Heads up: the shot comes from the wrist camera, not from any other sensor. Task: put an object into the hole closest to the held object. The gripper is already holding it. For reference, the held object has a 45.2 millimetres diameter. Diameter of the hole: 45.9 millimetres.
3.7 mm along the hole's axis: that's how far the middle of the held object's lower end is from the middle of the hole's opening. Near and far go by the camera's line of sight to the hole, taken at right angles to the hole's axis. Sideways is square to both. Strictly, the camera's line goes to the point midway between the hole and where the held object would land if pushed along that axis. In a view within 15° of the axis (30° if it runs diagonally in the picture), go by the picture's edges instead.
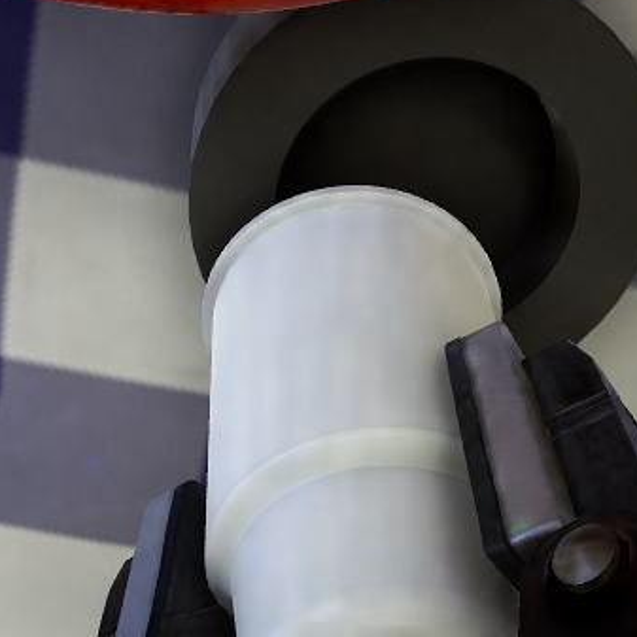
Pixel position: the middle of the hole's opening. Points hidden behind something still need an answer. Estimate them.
(426,207)

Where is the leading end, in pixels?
(349,314)

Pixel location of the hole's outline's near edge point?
(382,67)

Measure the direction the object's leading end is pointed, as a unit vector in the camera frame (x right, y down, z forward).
[0.02, -0.50, 0.86]

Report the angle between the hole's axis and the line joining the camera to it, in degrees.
25 deg

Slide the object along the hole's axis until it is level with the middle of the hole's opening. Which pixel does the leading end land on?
(346,302)

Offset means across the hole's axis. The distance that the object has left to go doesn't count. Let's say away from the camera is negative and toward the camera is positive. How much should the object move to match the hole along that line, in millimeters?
+11 mm

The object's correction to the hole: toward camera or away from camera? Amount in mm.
Toward camera, 11 mm.

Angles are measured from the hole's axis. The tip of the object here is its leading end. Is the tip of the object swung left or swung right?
It's swung right.

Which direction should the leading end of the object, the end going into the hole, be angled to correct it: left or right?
left

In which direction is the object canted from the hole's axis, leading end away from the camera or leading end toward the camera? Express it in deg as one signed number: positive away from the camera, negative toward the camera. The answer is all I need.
-4

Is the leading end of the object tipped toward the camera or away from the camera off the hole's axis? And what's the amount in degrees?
toward, 4 deg

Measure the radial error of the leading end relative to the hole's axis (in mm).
20 mm
